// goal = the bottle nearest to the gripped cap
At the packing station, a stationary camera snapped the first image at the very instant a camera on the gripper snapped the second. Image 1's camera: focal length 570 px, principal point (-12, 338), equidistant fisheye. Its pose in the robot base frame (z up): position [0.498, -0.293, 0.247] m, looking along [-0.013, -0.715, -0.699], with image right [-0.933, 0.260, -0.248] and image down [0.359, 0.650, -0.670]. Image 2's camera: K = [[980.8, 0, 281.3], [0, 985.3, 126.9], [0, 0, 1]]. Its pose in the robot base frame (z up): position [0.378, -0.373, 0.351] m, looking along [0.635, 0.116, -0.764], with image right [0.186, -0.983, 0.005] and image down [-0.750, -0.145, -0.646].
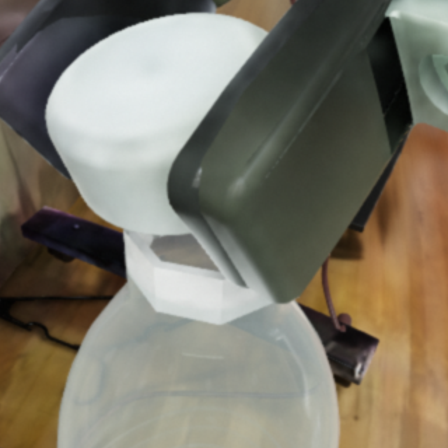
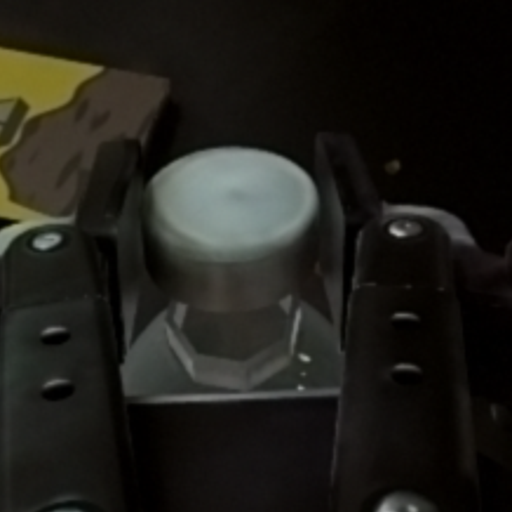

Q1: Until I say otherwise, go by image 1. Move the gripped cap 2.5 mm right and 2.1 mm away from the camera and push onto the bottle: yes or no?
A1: No. Tilt the gripped cap's top 11.1 deg right and 11.1 deg away from the camera, pivoting on its lower end. Then make that move, and push it straight on.

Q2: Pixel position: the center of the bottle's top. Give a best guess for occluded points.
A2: (207, 221)

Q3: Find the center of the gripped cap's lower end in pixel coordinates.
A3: (186, 148)

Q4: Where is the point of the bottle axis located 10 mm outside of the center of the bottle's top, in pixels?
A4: (205, 161)

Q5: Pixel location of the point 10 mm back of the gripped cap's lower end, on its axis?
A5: (164, 84)

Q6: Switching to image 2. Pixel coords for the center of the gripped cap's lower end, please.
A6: (231, 251)

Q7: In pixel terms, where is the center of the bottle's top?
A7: (233, 307)

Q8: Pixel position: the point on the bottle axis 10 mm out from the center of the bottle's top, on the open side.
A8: (231, 277)

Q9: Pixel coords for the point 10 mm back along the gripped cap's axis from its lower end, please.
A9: (229, 204)

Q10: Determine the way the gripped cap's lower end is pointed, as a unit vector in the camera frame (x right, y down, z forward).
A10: [0.01, 0.83, 0.56]

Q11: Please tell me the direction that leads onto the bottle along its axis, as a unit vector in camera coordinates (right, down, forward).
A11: [-0.01, 0.65, 0.76]

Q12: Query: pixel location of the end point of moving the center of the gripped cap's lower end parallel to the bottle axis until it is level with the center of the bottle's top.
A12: (234, 291)

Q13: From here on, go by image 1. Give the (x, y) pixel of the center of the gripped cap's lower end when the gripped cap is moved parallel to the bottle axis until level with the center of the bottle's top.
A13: (190, 230)
